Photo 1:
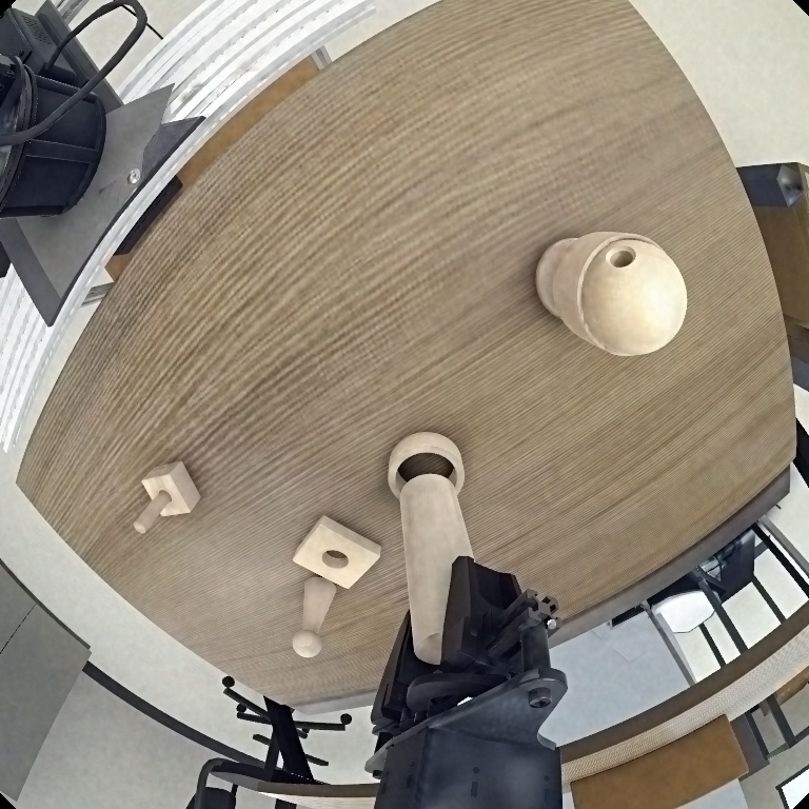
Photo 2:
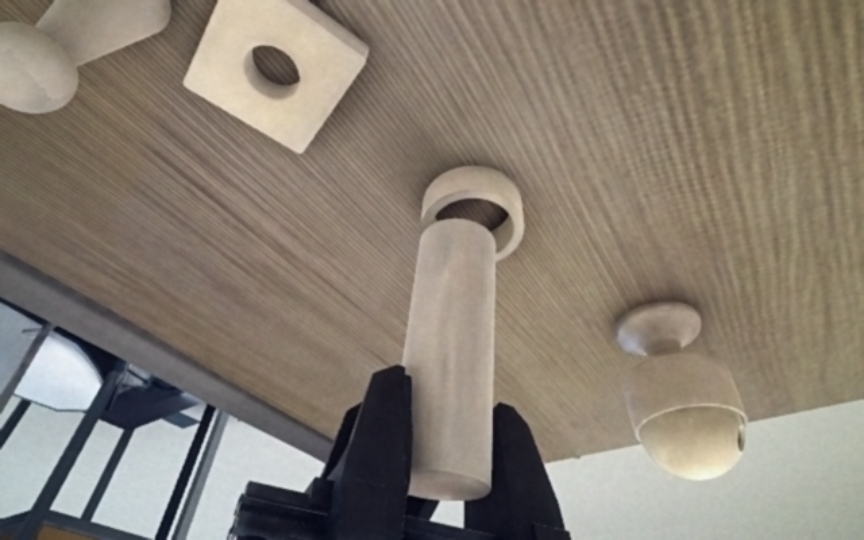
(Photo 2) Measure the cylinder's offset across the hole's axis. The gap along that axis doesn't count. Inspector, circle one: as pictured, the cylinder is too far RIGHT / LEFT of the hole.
Left
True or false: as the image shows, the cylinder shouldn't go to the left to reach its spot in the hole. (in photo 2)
True
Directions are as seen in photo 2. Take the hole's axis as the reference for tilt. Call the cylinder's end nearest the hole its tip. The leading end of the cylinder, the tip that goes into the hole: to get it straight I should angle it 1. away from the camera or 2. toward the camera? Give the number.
1
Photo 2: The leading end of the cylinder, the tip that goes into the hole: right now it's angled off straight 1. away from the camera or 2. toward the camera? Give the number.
2
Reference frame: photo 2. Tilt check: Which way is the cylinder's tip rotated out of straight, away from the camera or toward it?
The tip is rotated 4.9° toward the camera.
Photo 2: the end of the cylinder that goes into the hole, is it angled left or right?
right
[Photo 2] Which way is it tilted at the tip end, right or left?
right
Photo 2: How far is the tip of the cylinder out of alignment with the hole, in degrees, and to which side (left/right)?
3.1 degrees, right
